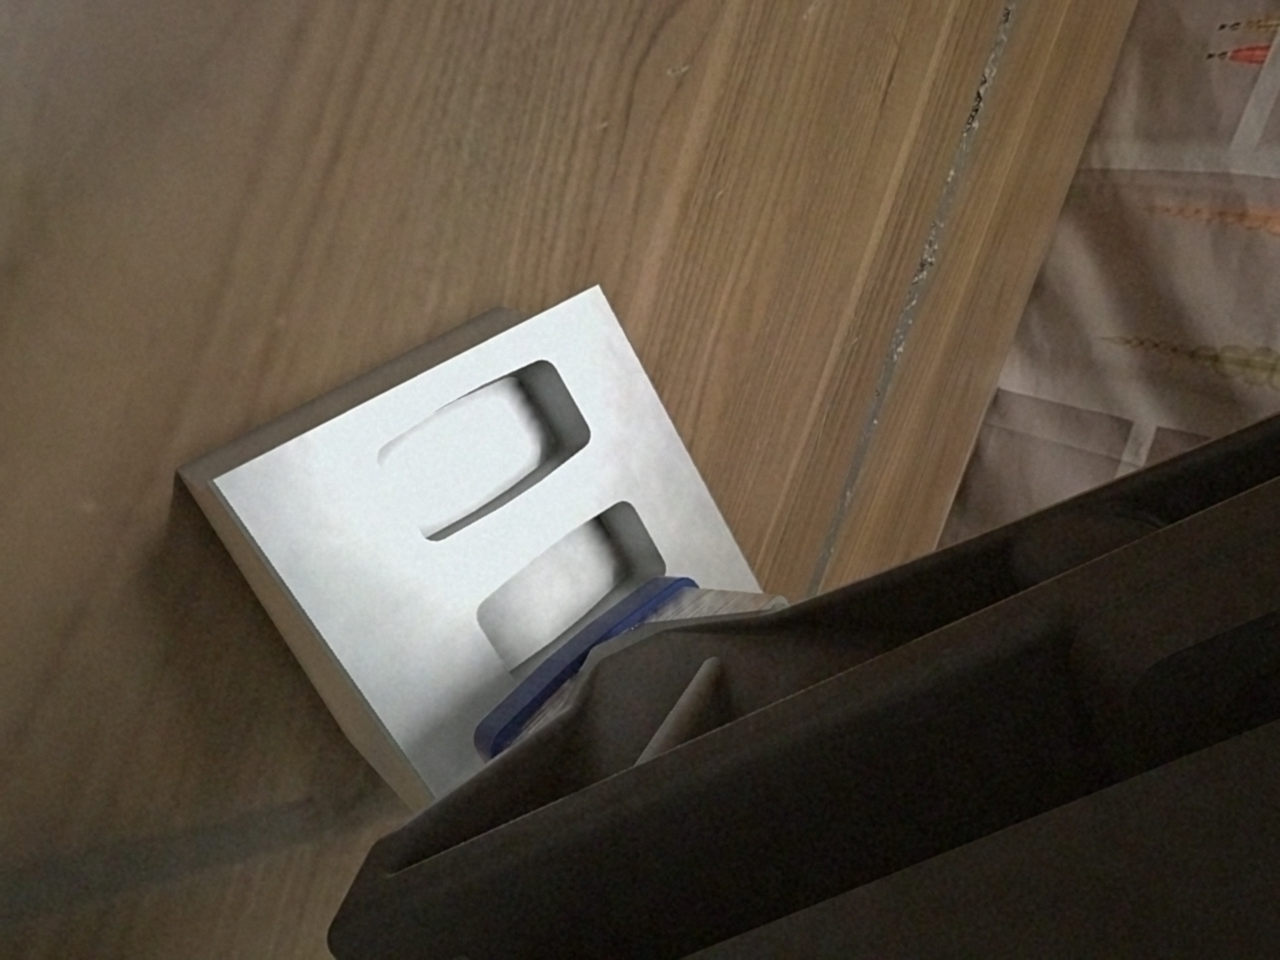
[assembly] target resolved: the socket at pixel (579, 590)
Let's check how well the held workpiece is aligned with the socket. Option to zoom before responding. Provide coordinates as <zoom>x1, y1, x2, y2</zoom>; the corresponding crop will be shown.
<zoom>190, 230, 920, 960</zoom>
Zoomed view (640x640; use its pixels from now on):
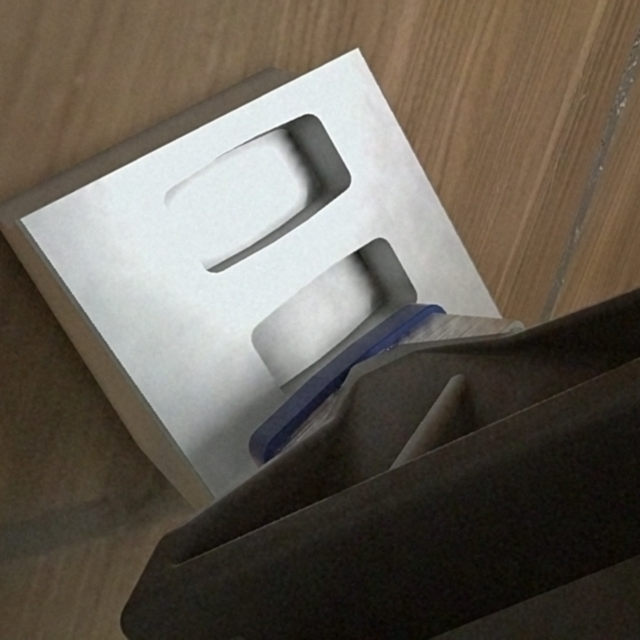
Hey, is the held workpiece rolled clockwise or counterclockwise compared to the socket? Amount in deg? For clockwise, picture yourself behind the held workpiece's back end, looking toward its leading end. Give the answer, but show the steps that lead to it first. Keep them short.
Across its leading end, its midline runs from x=269, y=484 to x=433, y=337
Matched to the socket, that would run from x=269, y=484 to x=434, y=337
So it's rolled about 0°
So: 0°
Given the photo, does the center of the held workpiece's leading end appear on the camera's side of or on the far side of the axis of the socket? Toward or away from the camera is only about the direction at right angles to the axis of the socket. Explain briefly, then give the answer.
Leading end at x=358, y=404, socket at x=341, y=315
Gap along the axis ≈ 35.8 mm
Pushed straight in, it lands at x=296, y=384
Its miss has a component of 29.4 px towards the camera
Scale that way ≈ 3.14 px/mm
Offset = 29.4 / 3.14 = 9.4 mm
So: Camera's side
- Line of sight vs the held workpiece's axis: 30°
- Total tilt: 1°
